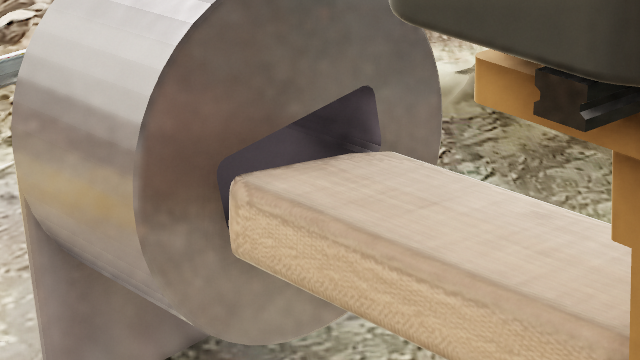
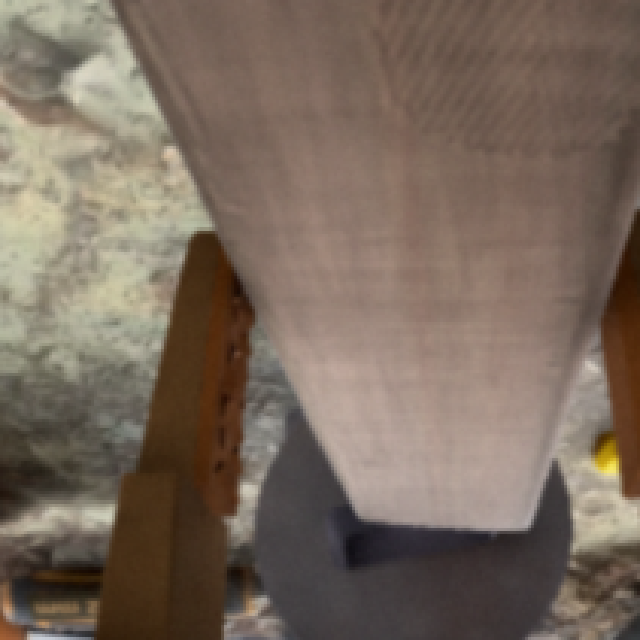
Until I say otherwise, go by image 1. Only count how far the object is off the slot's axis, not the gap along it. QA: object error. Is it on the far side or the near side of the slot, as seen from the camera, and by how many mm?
Near side, 7.5 mm

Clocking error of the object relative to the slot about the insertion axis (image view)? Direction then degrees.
CW 16 deg

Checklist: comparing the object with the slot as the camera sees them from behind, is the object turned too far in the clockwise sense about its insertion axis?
Yes

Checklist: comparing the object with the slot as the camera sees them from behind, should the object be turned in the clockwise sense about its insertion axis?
No

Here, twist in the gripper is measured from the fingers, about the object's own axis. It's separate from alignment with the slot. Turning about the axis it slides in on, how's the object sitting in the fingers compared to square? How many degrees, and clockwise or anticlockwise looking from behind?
6 degrees clockwise

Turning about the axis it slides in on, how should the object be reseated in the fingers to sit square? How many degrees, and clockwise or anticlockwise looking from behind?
6 degrees anticlockwise

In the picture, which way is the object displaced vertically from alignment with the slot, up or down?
Down

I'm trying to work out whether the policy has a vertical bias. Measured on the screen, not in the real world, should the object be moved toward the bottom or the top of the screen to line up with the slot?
Top
